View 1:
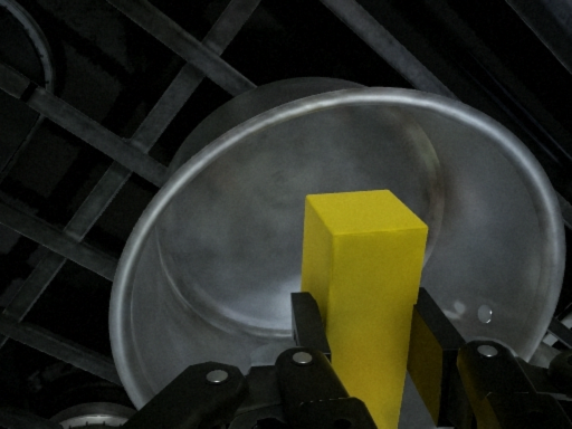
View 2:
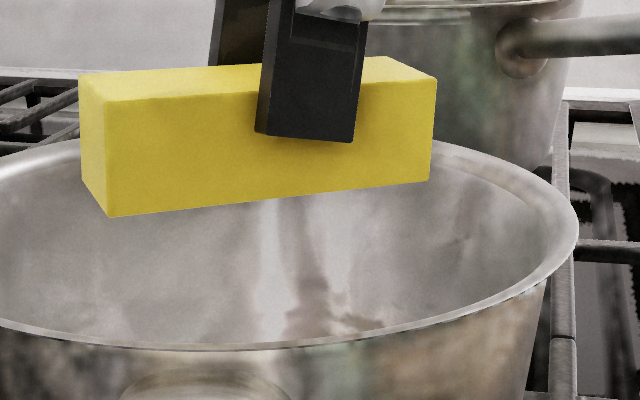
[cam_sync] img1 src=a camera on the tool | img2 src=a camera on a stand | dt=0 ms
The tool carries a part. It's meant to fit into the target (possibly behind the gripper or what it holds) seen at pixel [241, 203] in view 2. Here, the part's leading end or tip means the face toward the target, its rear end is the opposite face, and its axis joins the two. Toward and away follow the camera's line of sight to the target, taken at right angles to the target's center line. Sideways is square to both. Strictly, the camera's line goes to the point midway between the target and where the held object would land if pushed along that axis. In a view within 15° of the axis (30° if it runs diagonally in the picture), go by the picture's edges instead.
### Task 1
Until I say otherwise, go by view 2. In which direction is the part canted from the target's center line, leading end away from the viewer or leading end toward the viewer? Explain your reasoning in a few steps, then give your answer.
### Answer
If it were straight, the part would be seen about 73° from end-on
It's seen about 71° from end-on
Its rear end leans 73 - 71 = 2° toward the viewer, so its leading end points away from the viewer
So: away

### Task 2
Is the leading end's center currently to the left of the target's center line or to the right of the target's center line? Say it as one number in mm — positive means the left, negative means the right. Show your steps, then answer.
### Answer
Leading end at (259, 181), target at (241, 203)
Gap along the axis ≈ 2.7 mm
Pushed straight in, it lands at (259, 191)
Its miss has a component of 18.4 px to the right
Scale that way ≈ 4.19 px/mm
Offset = 18.4 / 4.19 = 4.4 mm
So: -4.4

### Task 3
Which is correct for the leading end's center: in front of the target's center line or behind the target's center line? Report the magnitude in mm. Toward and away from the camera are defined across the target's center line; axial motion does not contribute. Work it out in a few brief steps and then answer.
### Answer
View 2: leading end at (259, 181), target at (241, 203)
View 1: leading end at (337, 306), target at (352, 318)
Let g be the gap along the axis, d the offset away from view 2's camera, and s the offset to the right in view 2
s ≈ 4.4 mm
In view 2 it looks 5.2 mm out along the axis: 0.95 g + 0.31 d = 5.2
In view 1 it looks -5.3 mm out along the axis: 0.65 g - 0.55 d - 0.52 s = -5.3
Solving: g = 2.7 mm, d = 8.6 mm
So: 8.6 mm behind
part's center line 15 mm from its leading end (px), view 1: (354, 334)
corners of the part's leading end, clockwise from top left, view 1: (304, 194), (388, 188), (364, 396), (294, 408)
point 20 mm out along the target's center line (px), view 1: (371, 357)
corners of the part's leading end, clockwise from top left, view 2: (81, 180), (380, 150), (429, 181), (107, 219)
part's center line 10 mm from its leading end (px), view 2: (260, 141)
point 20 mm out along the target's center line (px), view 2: (239, 120)
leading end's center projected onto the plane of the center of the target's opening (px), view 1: (335, 301)

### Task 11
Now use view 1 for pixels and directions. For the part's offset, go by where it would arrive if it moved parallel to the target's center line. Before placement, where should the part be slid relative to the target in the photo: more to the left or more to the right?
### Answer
It should be slid more to the right.

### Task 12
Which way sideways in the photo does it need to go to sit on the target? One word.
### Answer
right

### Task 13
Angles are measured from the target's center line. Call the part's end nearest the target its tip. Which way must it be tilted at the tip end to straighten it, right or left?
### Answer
right
